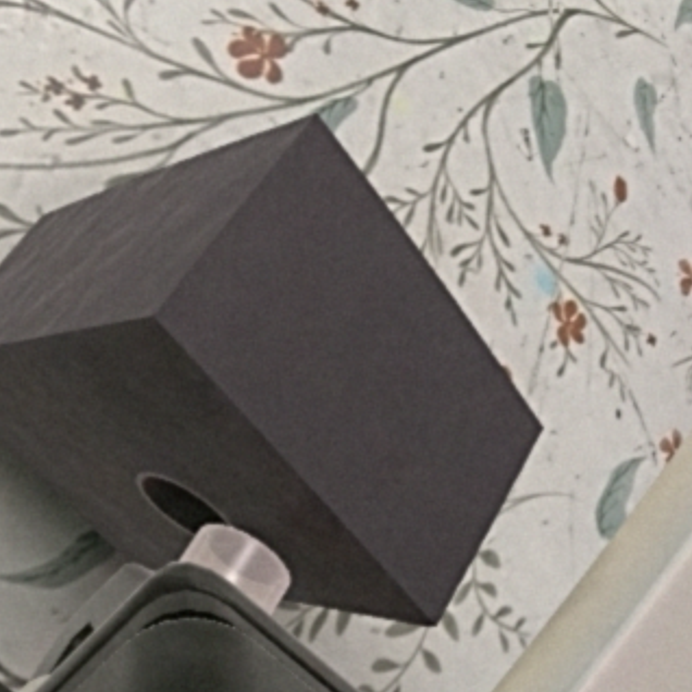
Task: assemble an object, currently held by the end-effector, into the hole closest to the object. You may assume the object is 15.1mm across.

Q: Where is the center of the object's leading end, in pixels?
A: (244, 557)
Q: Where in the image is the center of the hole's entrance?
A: (186, 510)
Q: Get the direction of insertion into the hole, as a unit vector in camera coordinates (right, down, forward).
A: [0.52, -0.79, 0.33]
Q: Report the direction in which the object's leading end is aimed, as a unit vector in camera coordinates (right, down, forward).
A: [0.49, -0.76, 0.43]
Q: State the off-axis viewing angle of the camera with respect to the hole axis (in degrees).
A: 71.9°
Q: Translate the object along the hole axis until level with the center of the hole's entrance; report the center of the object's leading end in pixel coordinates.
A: (255, 540)
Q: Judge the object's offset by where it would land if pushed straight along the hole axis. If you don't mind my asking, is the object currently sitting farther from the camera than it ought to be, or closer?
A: closer
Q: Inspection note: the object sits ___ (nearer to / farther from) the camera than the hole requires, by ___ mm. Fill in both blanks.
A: Nearer to, 6.1 mm
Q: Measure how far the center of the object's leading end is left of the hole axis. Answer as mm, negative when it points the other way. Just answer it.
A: -10.9
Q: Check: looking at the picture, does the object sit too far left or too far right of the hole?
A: Too far right
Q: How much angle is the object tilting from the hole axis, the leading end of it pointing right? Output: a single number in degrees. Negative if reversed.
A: -0.2
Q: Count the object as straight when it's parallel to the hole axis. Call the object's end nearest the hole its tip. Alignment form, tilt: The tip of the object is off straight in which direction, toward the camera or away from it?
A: The tip is off straight by 5.9° away from the camera.
